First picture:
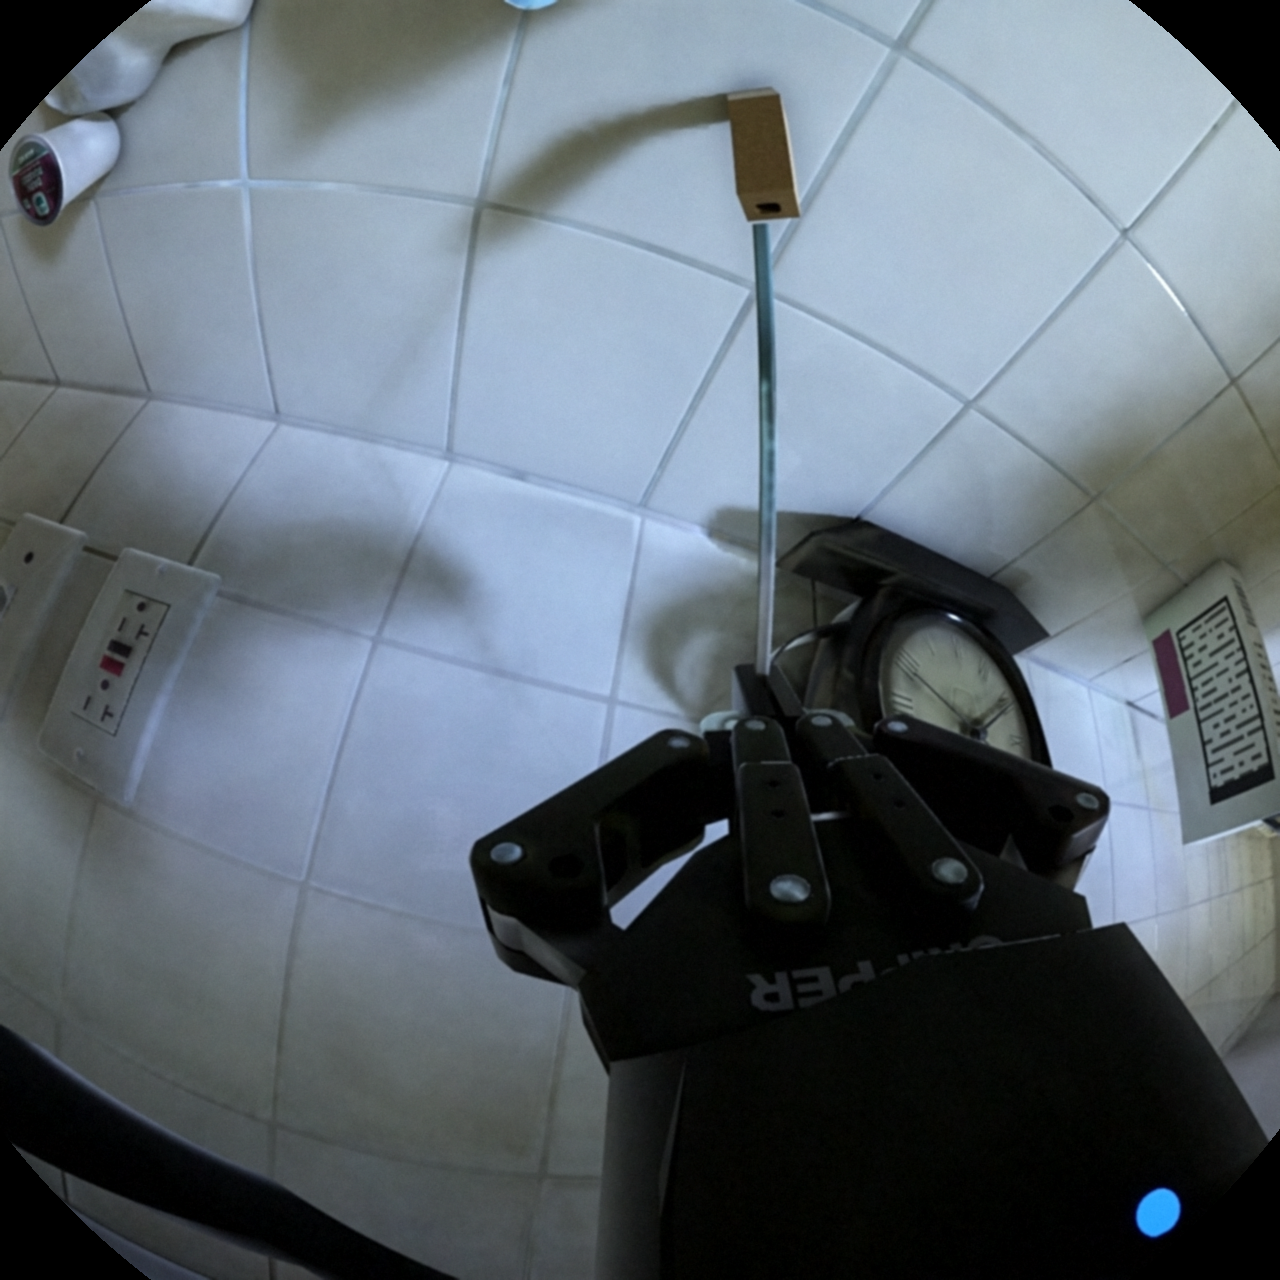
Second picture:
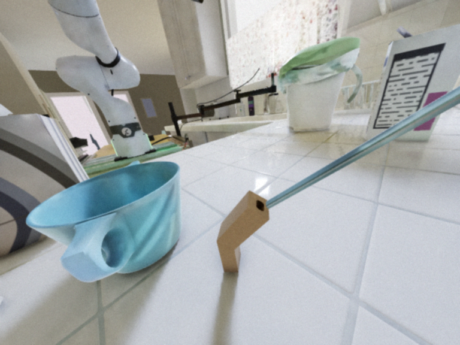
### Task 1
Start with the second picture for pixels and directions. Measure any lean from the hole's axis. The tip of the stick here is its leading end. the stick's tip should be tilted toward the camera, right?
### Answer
no

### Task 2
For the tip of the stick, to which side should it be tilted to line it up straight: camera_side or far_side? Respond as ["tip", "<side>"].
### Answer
["tip", "far_side"]

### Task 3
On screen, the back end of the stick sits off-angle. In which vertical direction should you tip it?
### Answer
Up

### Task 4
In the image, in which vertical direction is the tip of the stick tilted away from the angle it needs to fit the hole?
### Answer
Up

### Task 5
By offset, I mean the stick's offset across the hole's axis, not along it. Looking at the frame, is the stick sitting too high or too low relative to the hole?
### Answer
Too low

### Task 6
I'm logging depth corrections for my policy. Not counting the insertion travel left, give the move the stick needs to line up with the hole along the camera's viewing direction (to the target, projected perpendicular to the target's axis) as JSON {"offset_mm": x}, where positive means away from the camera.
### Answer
{"offset_mm": 1.3}

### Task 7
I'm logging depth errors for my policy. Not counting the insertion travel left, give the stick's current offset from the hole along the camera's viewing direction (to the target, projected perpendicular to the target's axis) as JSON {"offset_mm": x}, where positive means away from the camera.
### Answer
{"offset_mm": -1.3}

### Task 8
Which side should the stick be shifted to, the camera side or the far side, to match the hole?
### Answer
The far side, 1.3 mm.
